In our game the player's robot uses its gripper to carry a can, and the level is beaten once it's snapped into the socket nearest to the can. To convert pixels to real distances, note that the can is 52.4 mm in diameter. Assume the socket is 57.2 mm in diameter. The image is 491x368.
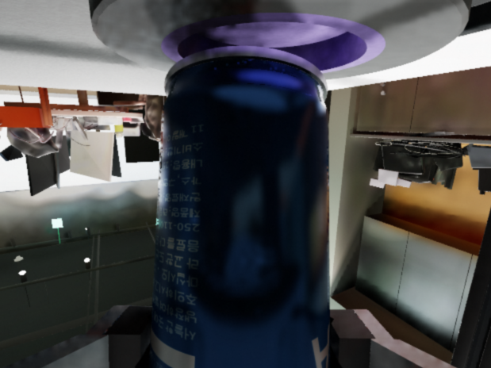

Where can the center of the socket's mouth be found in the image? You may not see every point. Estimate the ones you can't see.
(269, 57)
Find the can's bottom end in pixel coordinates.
(246, 94)
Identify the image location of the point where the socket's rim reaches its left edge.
(181, 56)
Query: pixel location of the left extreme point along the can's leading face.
(169, 93)
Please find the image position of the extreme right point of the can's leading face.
(324, 95)
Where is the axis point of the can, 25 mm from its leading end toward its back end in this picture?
(244, 168)
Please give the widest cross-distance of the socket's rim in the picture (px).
189
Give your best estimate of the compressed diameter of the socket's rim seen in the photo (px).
53
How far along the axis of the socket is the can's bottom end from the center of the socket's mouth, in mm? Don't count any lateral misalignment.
11 mm
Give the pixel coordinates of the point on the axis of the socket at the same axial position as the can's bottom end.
(268, 94)
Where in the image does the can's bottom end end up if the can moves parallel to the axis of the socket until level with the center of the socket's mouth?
(246, 57)
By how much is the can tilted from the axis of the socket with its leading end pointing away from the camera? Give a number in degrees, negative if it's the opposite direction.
18
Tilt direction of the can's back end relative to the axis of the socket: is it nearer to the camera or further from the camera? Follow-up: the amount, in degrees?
18° nearer
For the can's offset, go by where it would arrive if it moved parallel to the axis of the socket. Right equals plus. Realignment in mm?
7 mm
